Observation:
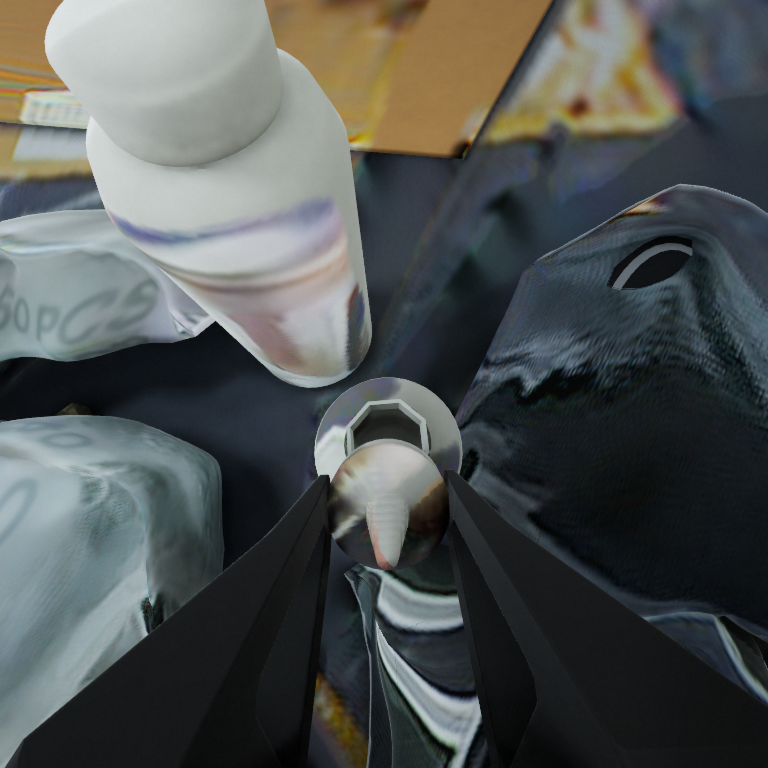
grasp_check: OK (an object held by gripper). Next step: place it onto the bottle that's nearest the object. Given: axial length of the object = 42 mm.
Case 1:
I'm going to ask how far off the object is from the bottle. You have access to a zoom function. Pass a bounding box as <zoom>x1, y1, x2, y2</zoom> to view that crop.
<zoom>230, 330, 600, 700</zoom>
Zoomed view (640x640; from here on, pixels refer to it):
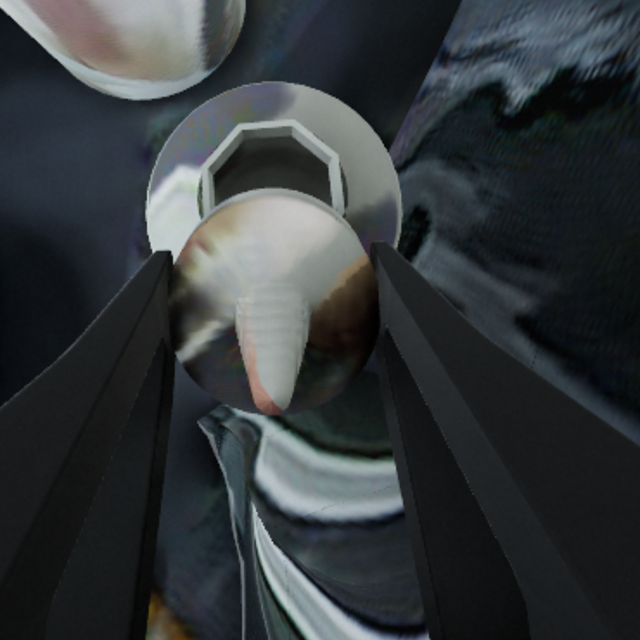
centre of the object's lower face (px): (273, 282)
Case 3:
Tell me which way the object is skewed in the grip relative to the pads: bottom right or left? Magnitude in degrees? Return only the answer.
1° right
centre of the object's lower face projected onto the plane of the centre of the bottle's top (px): (273, 282)
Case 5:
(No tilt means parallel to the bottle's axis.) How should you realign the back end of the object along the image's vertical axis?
Tilt it up
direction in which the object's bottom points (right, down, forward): [0.01, -0.02, 1.00]
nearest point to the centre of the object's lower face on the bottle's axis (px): (272, 185)
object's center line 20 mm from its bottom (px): (272, 326)
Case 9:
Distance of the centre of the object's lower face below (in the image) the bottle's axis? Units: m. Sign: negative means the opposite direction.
0.0186
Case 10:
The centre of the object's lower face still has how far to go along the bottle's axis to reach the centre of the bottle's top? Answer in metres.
Unclear from nearly end-on: roughly 0.0030 to 0.0170 m. A side view would settle it.
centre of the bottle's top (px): (272, 189)
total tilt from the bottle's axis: 17°
